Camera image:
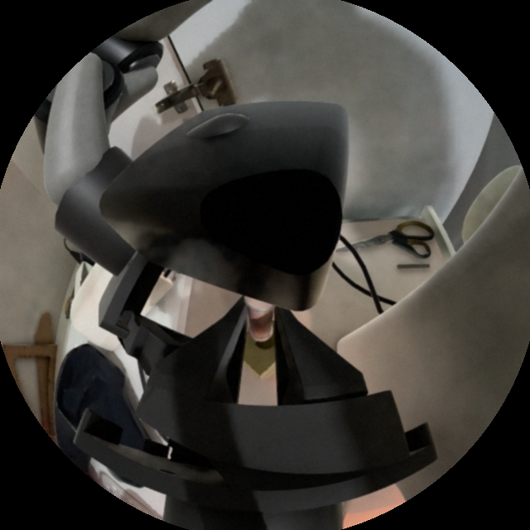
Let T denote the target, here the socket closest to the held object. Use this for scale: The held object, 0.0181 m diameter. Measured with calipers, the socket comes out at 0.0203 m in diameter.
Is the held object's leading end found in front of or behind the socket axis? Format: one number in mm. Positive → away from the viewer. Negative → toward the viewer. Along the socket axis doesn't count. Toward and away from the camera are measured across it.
-2.6
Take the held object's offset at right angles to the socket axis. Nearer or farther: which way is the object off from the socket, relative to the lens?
Nearer
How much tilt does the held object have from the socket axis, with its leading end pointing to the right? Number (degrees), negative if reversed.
-1
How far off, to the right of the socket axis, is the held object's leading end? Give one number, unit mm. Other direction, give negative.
-3.6
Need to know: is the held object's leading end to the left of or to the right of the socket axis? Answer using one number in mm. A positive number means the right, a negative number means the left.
-3.6
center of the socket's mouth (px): [265, 338]
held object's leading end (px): [260, 330]
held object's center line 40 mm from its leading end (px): [261, 306]
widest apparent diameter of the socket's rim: 23 px
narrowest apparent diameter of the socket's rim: 21 px
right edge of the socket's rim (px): [276, 338]
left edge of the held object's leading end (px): [248, 330]
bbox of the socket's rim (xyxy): [253, 328, 276, 349]
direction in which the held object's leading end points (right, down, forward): [-0.02, 0.65, 0.76]
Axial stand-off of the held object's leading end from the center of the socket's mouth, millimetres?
Can't tell exactly from this far: about 18 to 37 mm. A closer look would help.
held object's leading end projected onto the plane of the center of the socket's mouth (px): [261, 341]
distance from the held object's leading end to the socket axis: 4.4 mm
